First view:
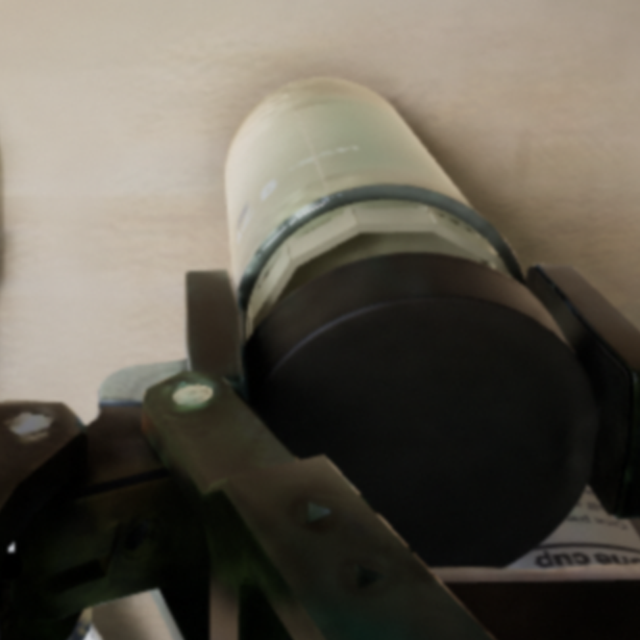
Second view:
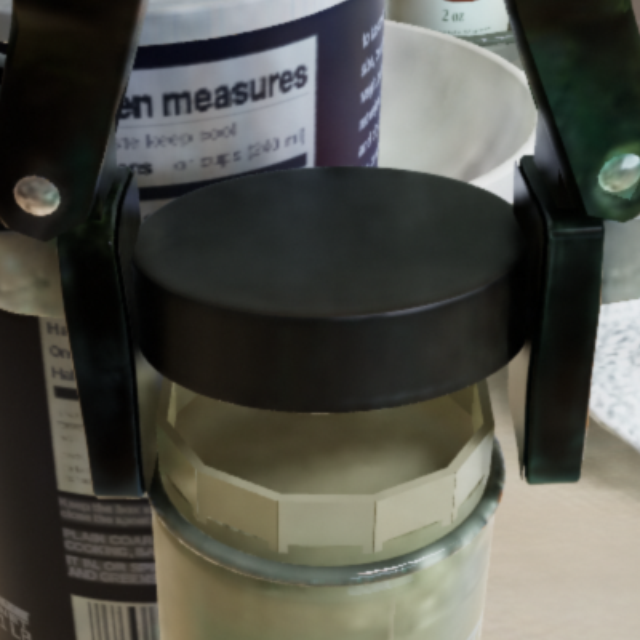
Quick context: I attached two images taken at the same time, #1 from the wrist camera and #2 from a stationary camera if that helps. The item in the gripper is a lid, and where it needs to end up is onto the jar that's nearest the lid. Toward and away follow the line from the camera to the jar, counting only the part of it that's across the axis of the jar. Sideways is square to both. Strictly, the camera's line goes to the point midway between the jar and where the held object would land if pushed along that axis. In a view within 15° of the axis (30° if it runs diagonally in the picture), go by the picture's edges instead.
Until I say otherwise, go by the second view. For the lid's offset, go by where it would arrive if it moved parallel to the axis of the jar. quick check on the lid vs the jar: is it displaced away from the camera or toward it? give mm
away from the camera, 3 mm
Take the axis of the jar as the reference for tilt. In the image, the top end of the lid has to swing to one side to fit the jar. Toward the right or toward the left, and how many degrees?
Toward the right, 3°
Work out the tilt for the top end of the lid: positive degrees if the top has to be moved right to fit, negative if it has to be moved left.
+3°
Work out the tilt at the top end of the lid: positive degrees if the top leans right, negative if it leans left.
-3°
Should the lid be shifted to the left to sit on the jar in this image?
Yes
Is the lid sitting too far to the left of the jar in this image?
No
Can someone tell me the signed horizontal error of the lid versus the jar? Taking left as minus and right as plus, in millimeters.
+1 mm
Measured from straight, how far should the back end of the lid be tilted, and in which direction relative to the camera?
6°, toward the camera
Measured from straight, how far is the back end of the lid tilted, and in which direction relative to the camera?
6°, away from the camera
